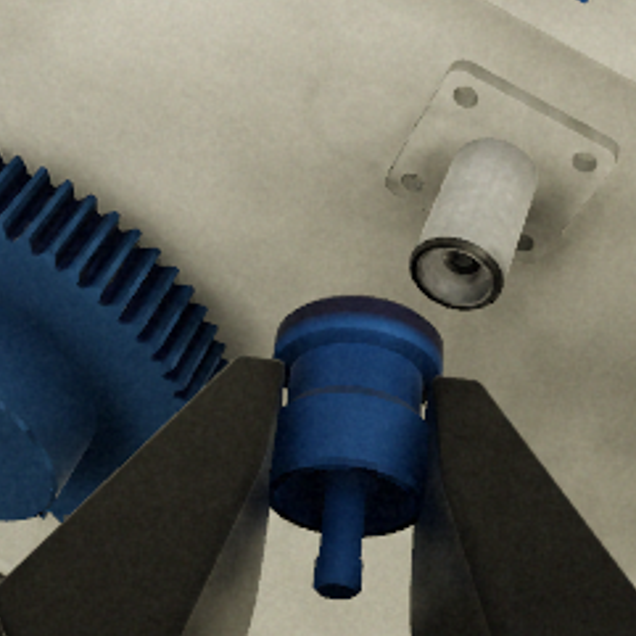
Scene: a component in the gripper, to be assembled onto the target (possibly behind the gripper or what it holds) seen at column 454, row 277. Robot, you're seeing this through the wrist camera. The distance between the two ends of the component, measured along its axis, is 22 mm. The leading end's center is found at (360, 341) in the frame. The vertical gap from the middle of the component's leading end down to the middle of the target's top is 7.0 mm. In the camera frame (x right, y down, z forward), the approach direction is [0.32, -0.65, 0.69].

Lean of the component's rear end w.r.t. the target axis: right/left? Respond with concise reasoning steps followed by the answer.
Leading end at (360, 341)
20 mm back along its center line: (339, 564)
If it were straight, that would be at (274, 534)
The difference has a component of 71.2 px right
At about 13.51 px/mm, that's 71.2 / 13.51 = 5.3 mm
Its rear end leans asin(5.3 / 20) = 15° that way, so its leading end points left
So: right

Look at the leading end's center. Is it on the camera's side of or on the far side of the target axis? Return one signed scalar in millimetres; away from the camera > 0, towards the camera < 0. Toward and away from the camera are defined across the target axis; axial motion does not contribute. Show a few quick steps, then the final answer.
Leading end at (360, 341), target at (454, 277)
Gap along the axis ≈ 7.0 mm
Pushed straight on, it lands at (384, 286)
Its miss has a component of 34.3 px away from the camera
Scale that way ≈ 7.76 px/mm
Offset = 34.3 / 7.76 = 4.4 mm
So: +4.4

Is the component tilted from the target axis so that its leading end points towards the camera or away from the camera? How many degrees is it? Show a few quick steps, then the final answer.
If it were straight, the component would be seen about 51° from end-on
It's seen about 56° from end-on
Its rear end leans 56 - 51 = 5° away from the camera, so its leading end points towards the camera
So: 5° towards

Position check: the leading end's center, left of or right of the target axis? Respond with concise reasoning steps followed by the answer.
Leading end at (360, 341), target at (454, 277)
Gap along the axis ≈ 7.0 mm
Pushed straight on, it lands at (384, 286)
Its miss has a component of 61.1 px left
Scale that way ≈ 11.4 px/mm
Offset = 61.1 / 11.4 = 5.4 mm
So: left
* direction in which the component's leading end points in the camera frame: [0.08, -0.78, 0.62]
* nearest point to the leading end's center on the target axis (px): (432, 334)
